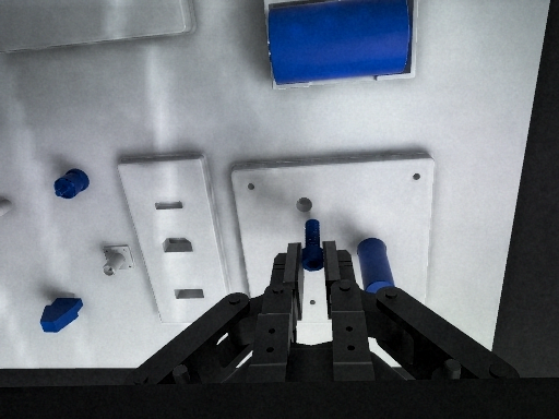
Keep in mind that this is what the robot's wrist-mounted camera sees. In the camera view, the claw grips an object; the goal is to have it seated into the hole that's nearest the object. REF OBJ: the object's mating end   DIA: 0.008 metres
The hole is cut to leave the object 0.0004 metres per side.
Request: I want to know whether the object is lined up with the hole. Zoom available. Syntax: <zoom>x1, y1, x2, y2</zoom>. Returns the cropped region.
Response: <zoom>270, 170, 380, 280</zoom>
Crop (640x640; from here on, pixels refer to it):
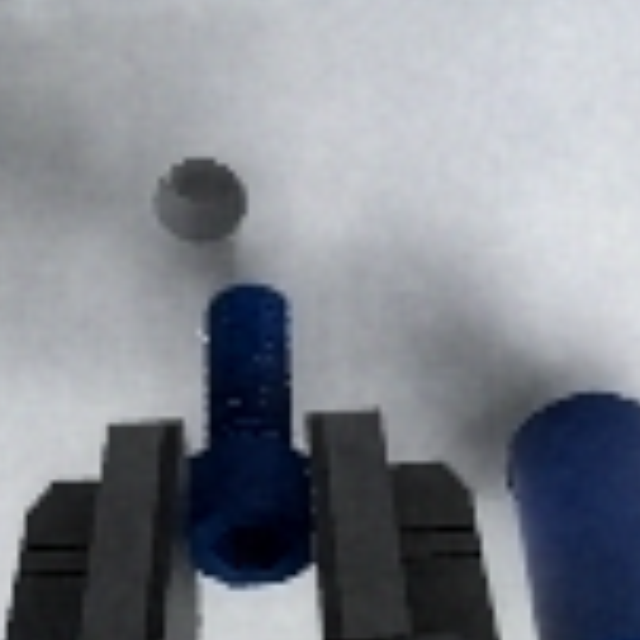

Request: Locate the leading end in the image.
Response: (246, 308)

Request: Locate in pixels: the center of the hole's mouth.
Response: (199, 202)

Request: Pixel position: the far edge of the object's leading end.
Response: (244, 335)

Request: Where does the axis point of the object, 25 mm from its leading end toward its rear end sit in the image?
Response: (250, 519)

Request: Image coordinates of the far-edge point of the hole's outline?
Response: (197, 242)

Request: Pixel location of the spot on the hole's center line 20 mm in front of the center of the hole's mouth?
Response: (191, 297)

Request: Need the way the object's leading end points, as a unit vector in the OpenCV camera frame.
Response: [0.04, -0.74, 0.67]

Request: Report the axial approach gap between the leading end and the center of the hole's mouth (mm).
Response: 5.8 mm

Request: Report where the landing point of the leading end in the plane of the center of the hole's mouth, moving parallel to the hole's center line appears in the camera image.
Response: (247, 281)

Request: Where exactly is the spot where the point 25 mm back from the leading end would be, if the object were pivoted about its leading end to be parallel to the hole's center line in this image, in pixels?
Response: (242, 442)

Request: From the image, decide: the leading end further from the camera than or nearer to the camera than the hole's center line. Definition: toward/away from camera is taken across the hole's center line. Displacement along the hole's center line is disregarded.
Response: further

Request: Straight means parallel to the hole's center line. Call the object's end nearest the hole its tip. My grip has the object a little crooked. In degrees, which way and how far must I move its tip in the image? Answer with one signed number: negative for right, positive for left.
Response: -3°

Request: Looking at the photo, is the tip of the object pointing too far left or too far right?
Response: It's pointing too far left.

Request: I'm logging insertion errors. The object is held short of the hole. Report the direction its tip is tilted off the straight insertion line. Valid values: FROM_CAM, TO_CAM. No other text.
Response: TO_CAM

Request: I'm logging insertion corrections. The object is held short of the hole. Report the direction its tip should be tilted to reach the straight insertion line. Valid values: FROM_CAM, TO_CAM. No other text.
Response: FROM_CAM

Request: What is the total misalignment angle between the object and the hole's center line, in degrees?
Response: 21°
